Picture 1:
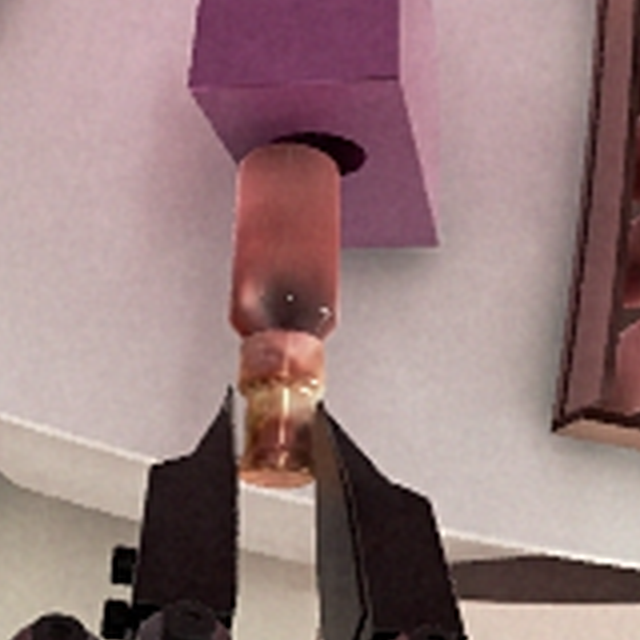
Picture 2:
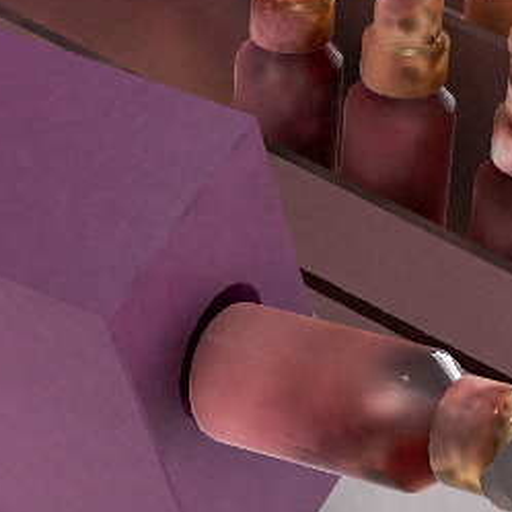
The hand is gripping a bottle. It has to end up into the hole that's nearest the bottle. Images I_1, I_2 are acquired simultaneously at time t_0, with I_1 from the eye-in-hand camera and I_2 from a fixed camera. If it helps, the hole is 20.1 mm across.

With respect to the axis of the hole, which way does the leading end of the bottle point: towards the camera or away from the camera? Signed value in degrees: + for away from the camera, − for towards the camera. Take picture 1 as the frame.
+8
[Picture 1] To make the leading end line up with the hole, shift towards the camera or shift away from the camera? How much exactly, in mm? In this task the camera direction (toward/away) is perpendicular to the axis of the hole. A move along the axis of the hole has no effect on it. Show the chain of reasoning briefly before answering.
Picture 1: leading end at [289, 166], hole at [314, 156]
Picture 2: leading end at [223, 368], hole at [222, 352]
Let g be the gap along the axis, d the offset away from picture 1's camera, and s the offset to the right in picture 1
s ≈ -4.7 mm
In picture 1 it looks 2.2 mm out along the axis: 0.9 g + 0.43 d + 0.01 s = 2.2
In picture 2 it looks 1.9 mm across the axis (down is positive): 0.67 d - 0.74 s = 1.9
Solving: g = 3.6 mm, d = -2.4 mm
=> away, 2.4 mm
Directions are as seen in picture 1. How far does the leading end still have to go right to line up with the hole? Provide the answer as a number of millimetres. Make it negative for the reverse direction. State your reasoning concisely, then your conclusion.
Leading end at [289, 166], hole at [314, 156]
Gap along the axis ≈ 3.6 mm
Pushed straight in, it lands at [290, 149]
Its miss has a component of 24.8 px left
Scale that way ≈ 5.31 px/mm
Offset = 24.8 / 5.31 = 4.7 mm
=> +4.7
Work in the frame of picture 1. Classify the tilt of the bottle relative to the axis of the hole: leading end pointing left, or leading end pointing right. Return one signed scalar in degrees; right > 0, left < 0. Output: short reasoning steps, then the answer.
Leading end at [289, 166]
50 mm back along its center line: [278, 427]
If it were straight, that would be at [270, 435]
The difference has a component of 8.2 px right
At about 6.07 px/mm, that's 8.2 / 6.07 = 1.4 mm
Its rear end leans asin(1.4 / 50) = 2° that way, so its leading end points left
=> -2
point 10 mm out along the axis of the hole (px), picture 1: [311, 205]
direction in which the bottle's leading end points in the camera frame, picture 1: [0.04, -0.82, 0.57]
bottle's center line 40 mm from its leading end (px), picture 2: [487, 436]
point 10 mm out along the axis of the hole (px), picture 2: [284, 377]
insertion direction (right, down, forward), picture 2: [-0.86, -0.30, 0.42]
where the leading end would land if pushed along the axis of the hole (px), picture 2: [201, 359]
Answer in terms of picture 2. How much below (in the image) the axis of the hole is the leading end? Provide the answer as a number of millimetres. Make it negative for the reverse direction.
+1.9
